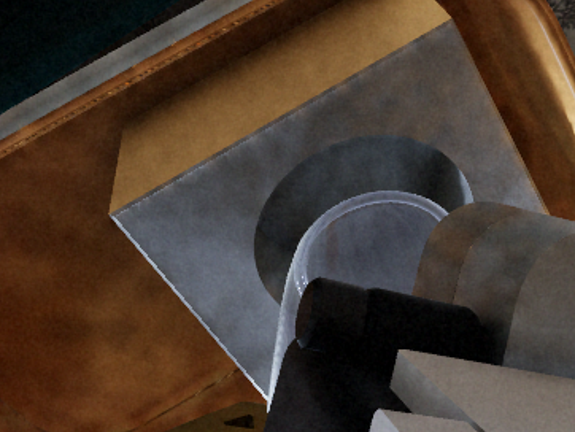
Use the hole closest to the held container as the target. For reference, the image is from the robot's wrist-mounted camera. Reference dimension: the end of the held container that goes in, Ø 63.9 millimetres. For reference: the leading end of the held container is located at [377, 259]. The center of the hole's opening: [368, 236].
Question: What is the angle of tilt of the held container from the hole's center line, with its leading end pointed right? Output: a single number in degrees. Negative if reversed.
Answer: 4
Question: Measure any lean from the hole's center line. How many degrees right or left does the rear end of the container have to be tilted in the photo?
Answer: 4° right.
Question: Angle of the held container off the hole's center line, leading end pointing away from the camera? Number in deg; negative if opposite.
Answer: -3
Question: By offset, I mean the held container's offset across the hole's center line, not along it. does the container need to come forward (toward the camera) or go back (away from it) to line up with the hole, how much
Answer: forward, 4.6 mm
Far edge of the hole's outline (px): [398, 317]
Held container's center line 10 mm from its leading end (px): [384, 282]
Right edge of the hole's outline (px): [471, 194]
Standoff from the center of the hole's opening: 5.8 mm
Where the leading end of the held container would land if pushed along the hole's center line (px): [373, 247]
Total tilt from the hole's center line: 5°
